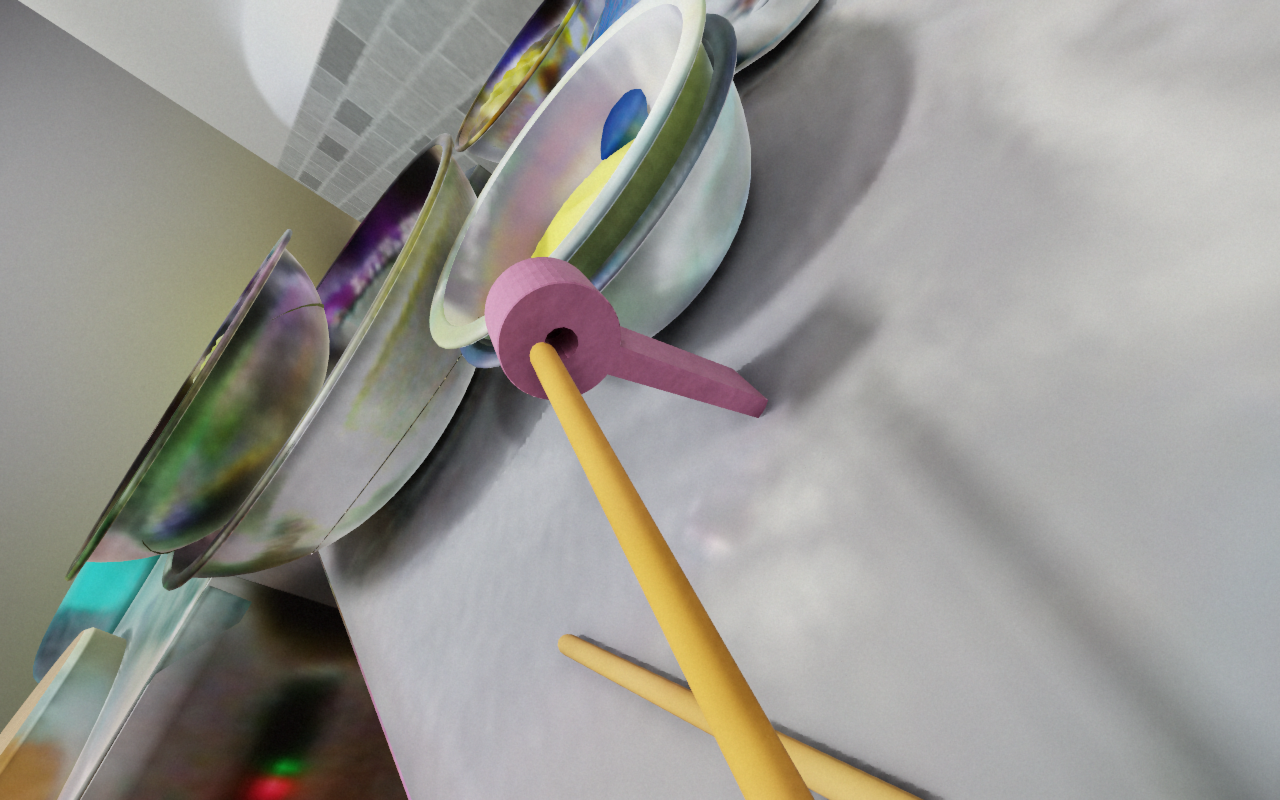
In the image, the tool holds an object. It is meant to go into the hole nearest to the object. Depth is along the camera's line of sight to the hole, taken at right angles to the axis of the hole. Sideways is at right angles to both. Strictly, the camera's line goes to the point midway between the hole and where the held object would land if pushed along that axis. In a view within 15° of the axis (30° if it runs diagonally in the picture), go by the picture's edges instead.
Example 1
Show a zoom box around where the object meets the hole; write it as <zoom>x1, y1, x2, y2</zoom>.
<zoom>440, 280, 600, 440</zoom>
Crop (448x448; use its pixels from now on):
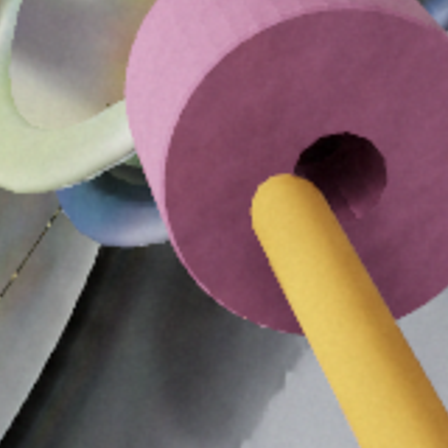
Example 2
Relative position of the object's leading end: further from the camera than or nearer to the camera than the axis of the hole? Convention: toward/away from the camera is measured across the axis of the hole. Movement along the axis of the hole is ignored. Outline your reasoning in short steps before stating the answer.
Leading end at (282, 200), hole at (339, 178)
Gap along the axis ≈ 8.4 mm
Pushed straight in, it lands at (264, 166)
Its miss has a component of 48.1 px nearer to the camera
Scale that way ≈ 10.14 px/mm
Offset = 48.1 / 10.14 = 4.7 mm
Final answer: Nearer
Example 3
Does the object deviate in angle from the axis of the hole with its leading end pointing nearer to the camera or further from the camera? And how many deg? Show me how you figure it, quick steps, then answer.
If it were straight, the object would be seen about 24° from end-on
It's seen about 34° from end-on
Its rear end leans 34 - 24 = 10° further from the camera, so its leading end points nearer to the camera
Final answer: 10 degrees nearer
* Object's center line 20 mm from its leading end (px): (349, 327)
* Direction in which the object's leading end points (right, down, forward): [-0.38, -0.55, 0.74]
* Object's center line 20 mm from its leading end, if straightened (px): (332, 294)
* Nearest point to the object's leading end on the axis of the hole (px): (360, 212)
